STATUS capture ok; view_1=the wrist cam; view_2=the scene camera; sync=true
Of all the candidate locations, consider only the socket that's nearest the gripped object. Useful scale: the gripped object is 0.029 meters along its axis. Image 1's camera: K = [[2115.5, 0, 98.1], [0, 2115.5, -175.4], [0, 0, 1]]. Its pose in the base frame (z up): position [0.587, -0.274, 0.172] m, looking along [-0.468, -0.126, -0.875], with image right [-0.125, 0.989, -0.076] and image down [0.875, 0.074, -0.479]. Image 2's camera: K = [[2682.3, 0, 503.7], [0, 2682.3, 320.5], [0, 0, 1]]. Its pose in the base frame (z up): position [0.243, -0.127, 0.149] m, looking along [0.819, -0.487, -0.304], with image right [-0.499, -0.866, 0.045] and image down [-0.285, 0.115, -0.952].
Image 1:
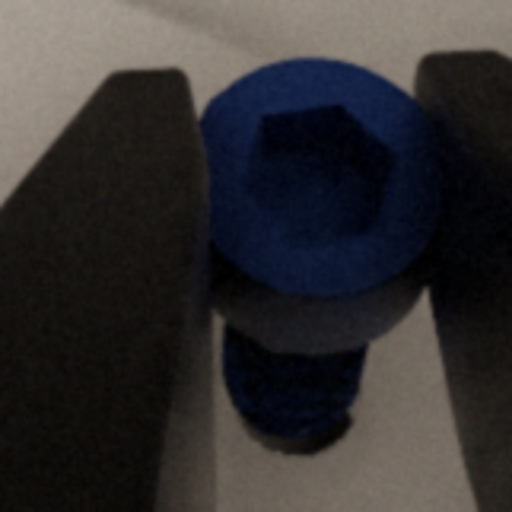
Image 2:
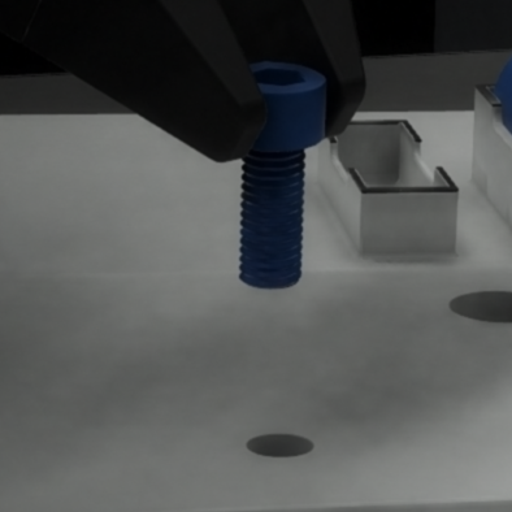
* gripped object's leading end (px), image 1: [290, 370]
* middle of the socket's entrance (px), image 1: [295, 389]
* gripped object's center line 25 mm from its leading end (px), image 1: [313, 200]
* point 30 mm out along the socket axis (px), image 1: [298, 263]
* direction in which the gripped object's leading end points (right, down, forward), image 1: [0.03, 0.56, 0.83]
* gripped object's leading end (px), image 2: [270, 278]
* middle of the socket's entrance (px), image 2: [280, 444]
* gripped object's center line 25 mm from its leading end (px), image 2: [275, 102]
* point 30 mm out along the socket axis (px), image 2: [284, 231]
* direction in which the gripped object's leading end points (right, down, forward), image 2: [-0.06, 0.91, 0.40]
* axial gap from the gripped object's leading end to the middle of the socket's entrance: 2.22 cm
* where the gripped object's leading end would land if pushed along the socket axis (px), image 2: [267, 434]
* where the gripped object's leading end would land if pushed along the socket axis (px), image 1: [289, 451]

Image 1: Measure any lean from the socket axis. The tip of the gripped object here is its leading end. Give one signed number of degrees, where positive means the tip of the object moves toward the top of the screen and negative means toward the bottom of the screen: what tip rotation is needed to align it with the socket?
5

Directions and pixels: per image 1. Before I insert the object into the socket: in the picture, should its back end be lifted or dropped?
Dropped

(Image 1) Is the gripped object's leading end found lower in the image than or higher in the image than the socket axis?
lower

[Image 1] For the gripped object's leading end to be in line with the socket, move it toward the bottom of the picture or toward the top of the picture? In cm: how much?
up, 0.43 cm
